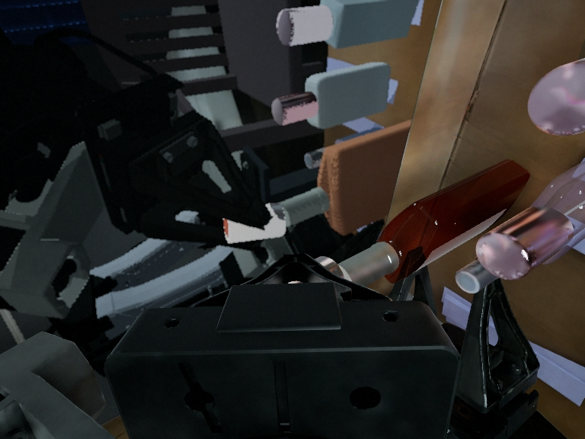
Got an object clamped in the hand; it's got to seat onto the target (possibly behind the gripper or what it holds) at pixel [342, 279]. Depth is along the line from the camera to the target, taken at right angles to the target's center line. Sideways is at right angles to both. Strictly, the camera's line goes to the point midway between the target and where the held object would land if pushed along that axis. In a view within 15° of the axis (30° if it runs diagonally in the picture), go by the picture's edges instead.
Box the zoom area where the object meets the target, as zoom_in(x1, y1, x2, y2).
zoom_in(280, 230, 380, 330)
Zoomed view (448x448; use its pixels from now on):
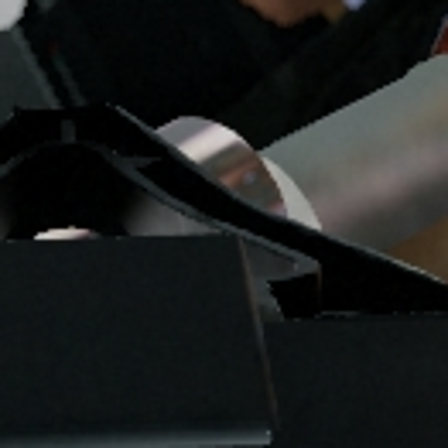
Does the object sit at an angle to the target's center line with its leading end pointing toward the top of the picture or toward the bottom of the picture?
up
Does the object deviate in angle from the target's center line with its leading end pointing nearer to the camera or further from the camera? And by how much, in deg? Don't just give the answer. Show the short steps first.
If it were straight, the object would be seen about 66° from end-on
It's seen about 52° from end-on
Its tail end leans 66 - 52 = 14° nearer to the camera, so its leading end points further from the camera
Answer: further, 14 deg
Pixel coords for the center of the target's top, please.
[281, 223]
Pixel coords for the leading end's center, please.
[219, 201]
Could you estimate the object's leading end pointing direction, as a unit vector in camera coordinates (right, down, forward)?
[0.73, -0.31, 0.60]
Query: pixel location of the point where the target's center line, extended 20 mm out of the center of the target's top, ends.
[147, 295]
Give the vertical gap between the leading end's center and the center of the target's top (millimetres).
5.6 mm
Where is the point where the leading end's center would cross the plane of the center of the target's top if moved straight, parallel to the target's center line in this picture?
[255, 182]
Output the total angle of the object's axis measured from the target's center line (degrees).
15 deg
